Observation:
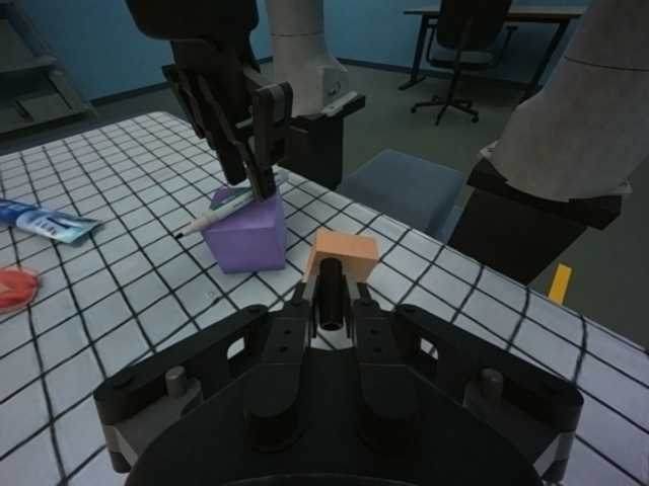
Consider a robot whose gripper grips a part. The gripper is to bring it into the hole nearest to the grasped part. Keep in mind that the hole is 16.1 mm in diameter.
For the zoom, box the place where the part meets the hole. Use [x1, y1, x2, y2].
[290, 210, 420, 340]
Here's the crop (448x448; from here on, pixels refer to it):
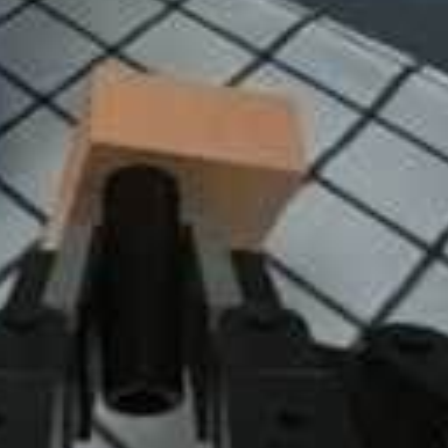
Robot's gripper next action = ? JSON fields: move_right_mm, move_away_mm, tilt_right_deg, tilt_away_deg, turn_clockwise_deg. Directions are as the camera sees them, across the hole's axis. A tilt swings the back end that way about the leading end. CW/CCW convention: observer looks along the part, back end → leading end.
{"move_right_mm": -0.2, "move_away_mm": 6.0, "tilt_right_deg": 0, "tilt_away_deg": -2, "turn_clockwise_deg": 0}
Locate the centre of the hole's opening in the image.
(140, 189)
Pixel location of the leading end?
(141, 192)
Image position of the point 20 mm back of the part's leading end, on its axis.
(141, 284)
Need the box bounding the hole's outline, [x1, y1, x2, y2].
[100, 164, 180, 213]
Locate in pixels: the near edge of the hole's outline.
(139, 164)
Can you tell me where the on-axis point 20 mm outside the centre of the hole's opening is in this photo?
(141, 275)
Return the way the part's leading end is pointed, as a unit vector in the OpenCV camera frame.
[0.01, -0.75, 0.66]
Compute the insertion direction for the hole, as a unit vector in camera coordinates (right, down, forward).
[0.01, -0.73, 0.68]
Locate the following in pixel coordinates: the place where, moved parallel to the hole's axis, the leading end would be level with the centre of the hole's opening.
(140, 171)
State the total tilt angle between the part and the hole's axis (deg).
2
